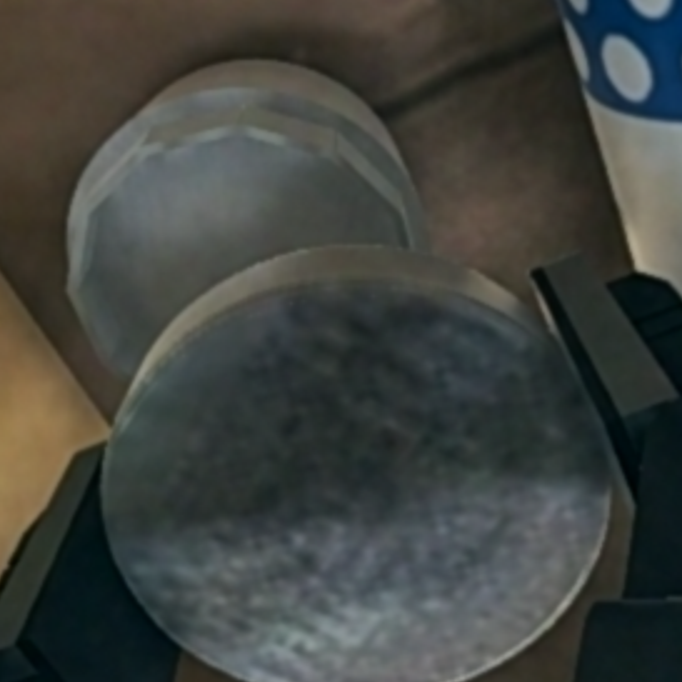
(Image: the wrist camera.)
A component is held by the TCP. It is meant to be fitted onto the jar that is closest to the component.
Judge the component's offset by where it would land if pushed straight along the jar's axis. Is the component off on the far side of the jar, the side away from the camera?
Yes
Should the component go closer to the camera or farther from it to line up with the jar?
Closer
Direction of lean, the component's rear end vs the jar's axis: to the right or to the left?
Left
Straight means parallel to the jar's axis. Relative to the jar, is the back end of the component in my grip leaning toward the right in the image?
No
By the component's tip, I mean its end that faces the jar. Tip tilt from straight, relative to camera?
7° away from the camera.
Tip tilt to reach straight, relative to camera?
7° toward the camera.
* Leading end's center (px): (359, 458)
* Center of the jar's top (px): (246, 293)
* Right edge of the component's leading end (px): (584, 475)
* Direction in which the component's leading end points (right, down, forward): [-0.04, -0.39, 0.92]
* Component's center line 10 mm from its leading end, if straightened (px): (360, 517)
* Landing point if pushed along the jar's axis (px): (356, 339)
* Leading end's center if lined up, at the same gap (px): (224, 407)
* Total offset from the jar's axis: 17.6 mm
